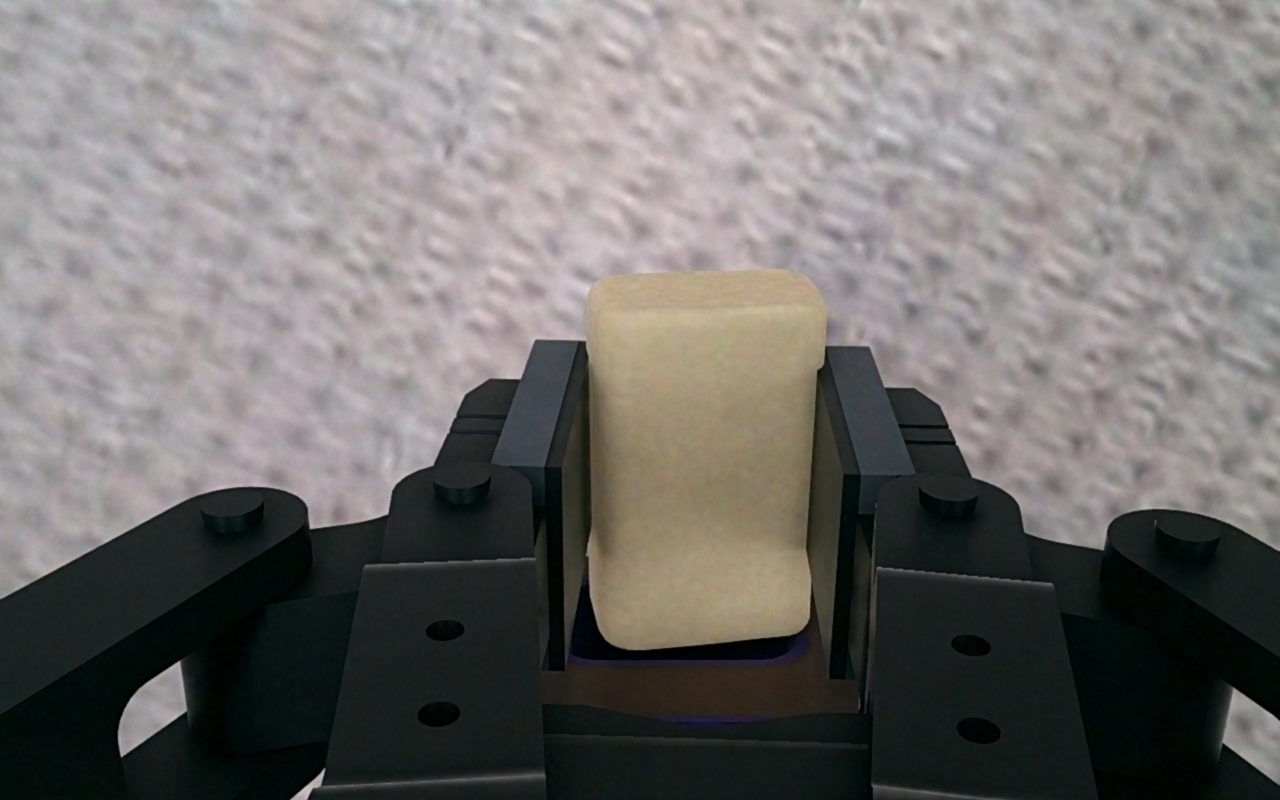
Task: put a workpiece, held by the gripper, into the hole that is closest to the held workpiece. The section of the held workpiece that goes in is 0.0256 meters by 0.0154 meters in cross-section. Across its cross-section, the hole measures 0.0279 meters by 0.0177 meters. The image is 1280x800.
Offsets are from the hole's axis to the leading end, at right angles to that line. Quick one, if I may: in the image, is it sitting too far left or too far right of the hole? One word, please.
right
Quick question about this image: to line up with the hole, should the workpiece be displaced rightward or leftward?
It should be displaced leftward.
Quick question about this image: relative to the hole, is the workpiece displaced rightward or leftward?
It's displaced rightward.
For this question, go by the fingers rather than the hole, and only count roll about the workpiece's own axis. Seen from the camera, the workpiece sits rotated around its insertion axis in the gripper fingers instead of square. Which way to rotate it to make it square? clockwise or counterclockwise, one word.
clockwise
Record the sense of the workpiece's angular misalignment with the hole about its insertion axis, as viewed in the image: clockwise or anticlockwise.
anticlockwise
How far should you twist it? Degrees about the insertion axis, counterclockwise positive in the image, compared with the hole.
-11
